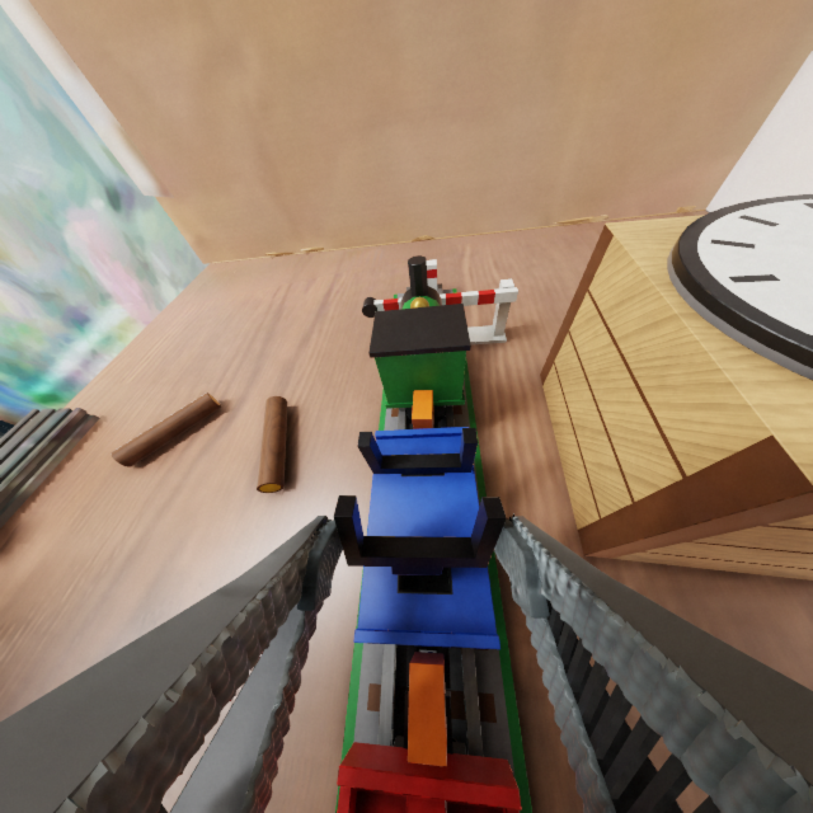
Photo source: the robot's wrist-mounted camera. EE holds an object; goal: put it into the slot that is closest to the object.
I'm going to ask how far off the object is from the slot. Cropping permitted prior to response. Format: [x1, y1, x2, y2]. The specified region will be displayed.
[350, 490, 510, 650]
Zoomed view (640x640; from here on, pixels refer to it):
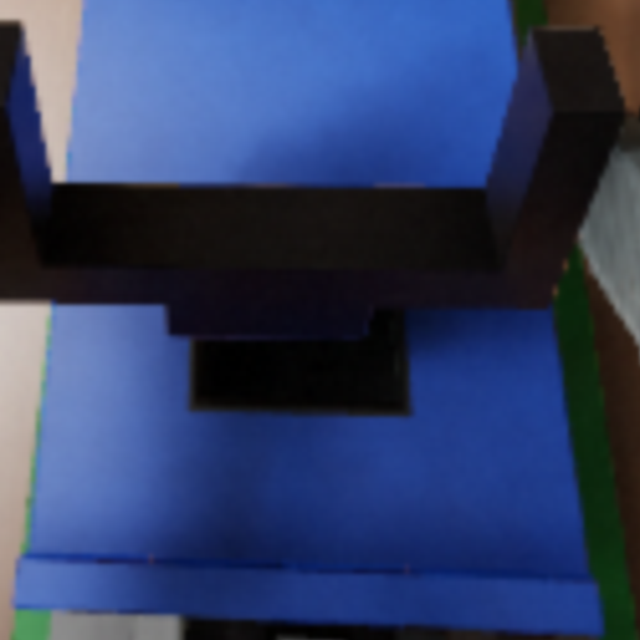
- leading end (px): (265,305)
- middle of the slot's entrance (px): (297,347)
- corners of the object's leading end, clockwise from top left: (173,267), (355,269), (361,345), (170,343)
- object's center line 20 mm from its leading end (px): (270,208)
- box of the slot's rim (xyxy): [197, 294, 401, 404]
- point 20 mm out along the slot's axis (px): (283,336)
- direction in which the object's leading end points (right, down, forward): [0.00, 0.81, 0.58]
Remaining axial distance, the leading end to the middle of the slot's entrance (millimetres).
Hard to tell from nearly end-on: about 0 to 15 mm. A look from the side would settle it.
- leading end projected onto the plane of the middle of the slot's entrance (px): (273,312)
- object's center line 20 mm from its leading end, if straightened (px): (245,285)
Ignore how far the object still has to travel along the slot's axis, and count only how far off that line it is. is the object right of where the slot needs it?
no
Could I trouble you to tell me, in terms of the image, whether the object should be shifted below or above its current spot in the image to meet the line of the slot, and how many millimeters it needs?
Below, 3.3 mm
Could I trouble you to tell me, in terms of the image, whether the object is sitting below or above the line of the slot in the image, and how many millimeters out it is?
Above, 3.3 mm
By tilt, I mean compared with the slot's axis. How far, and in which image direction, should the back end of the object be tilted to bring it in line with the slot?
7° to the left
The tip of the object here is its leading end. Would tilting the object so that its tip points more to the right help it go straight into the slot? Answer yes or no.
yes
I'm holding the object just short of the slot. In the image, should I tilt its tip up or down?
Up
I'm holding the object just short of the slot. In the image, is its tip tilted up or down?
Down
